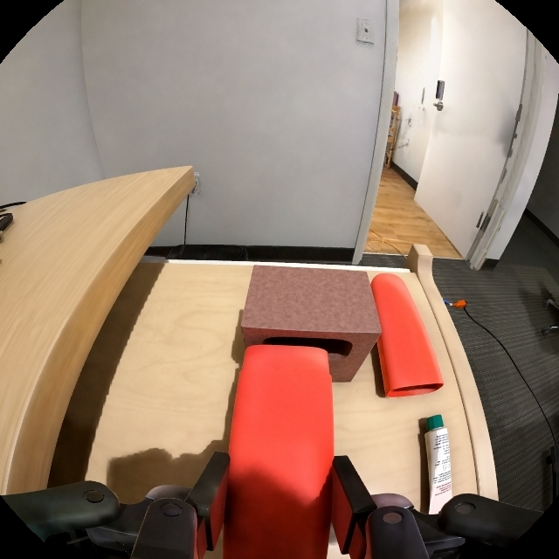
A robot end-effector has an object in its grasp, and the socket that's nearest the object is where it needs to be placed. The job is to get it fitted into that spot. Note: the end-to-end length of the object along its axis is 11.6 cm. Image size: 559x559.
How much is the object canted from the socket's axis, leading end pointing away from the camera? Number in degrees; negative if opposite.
5
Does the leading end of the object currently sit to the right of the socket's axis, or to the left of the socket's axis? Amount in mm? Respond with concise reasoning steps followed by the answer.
Leading end at [286, 355], socket at [307, 349]
Gap along the axis ≈ 3.9 mm
Pushed straight in, it lands at [286, 348]
Its miss has a component of 20.3 px to the left
Scale that way ≈ 1.98 px/mm
Offset = 20.3 / 1.98 = 10.3 mm
=> 10.3 mm left
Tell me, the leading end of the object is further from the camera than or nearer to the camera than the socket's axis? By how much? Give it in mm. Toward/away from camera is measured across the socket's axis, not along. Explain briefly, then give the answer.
Leading end at [286, 355], socket at [307, 349]
Gap along the axis ≈ 3.9 mm
Pushed straight in, it lands at [286, 348]
Its miss has a component of 0.4 px nearer to the camera
Scale that way ≈ 0.98 px/mm
Offset = 0.4 / 0.98 = 0.4 mm
=> 0.4 mm nearer
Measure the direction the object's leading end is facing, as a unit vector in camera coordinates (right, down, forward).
[0.06, -0.62, 0.78]
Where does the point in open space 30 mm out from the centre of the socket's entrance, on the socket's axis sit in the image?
[306, 406]
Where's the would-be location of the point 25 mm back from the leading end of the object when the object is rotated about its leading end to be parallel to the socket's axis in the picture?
[283, 403]
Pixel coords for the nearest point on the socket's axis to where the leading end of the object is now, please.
[307, 356]
